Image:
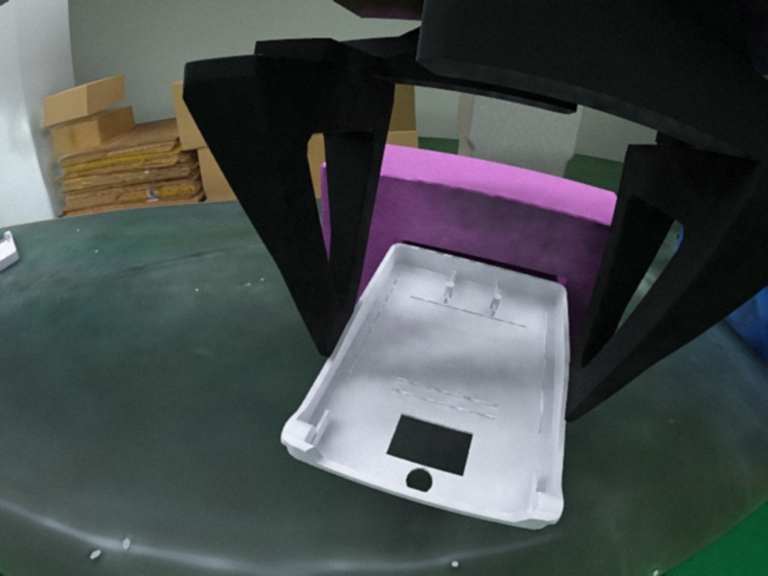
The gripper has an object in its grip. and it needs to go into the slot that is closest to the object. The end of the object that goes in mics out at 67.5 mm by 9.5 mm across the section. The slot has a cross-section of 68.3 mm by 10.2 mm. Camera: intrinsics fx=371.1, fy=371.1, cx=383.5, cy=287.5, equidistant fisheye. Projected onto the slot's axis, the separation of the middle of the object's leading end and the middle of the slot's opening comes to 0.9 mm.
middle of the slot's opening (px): (477, 268)
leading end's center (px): (478, 271)
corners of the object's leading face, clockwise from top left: (396, 241), (564, 283), (555, 302), (394, 261)
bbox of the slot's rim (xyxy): [391, 237, 567, 300]
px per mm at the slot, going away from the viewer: 2.3
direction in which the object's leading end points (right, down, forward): [0.33, -0.60, 0.73]
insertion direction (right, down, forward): [0.33, -0.55, 0.77]
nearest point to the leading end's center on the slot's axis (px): (477, 269)
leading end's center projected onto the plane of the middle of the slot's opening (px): (478, 270)
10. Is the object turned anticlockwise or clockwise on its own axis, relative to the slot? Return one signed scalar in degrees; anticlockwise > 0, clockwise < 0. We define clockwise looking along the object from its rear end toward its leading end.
-1
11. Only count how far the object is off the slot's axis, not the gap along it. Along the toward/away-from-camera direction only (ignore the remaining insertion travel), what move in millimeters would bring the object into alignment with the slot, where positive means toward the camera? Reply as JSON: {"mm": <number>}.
{"mm": 1}
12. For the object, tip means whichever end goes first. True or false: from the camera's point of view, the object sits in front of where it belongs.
False
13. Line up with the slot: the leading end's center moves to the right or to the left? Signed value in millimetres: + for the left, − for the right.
0
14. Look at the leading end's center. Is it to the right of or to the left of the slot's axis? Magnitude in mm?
0 mm
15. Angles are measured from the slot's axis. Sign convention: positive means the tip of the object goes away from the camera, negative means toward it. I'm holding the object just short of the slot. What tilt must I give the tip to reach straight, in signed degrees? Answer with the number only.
4
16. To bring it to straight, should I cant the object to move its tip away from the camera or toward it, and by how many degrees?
Tip away from the camera, 4°
